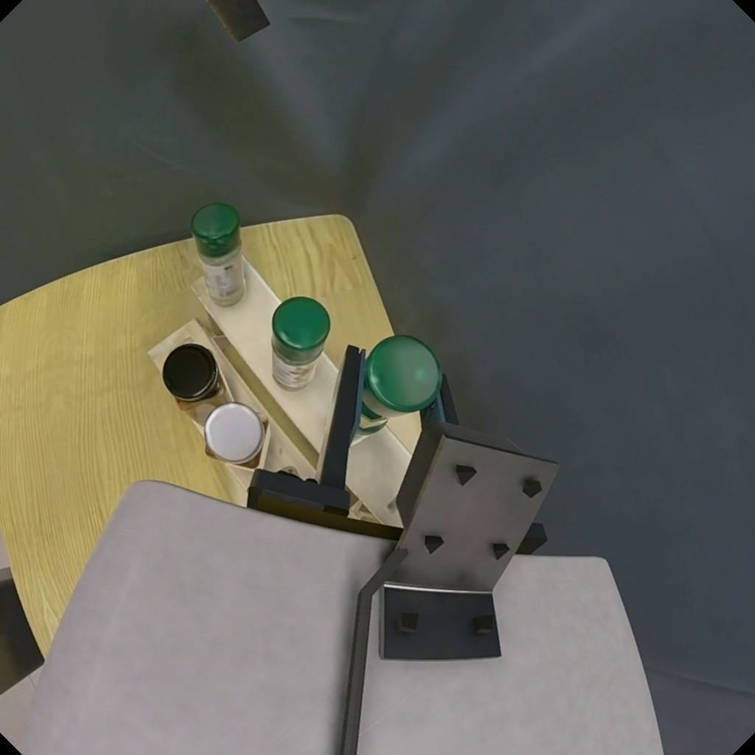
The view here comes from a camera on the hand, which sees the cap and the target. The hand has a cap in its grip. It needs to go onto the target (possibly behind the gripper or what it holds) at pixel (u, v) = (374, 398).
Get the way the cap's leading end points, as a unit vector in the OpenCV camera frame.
[-0.26, 0.23, 0.94]

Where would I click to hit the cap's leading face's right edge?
(423, 385)

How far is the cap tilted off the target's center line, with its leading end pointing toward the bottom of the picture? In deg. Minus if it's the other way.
-4

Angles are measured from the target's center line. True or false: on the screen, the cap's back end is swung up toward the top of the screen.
False

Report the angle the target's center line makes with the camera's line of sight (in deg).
21°

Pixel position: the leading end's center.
(391, 383)

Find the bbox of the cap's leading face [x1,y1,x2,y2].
[357, 349, 423, 417]

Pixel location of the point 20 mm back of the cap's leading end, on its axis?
(404, 373)

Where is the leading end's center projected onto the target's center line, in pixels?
(391, 383)

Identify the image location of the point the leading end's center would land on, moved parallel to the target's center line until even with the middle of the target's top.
(374, 398)

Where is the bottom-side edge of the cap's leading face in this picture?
(390, 417)

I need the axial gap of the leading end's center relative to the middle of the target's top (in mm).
31.0 mm
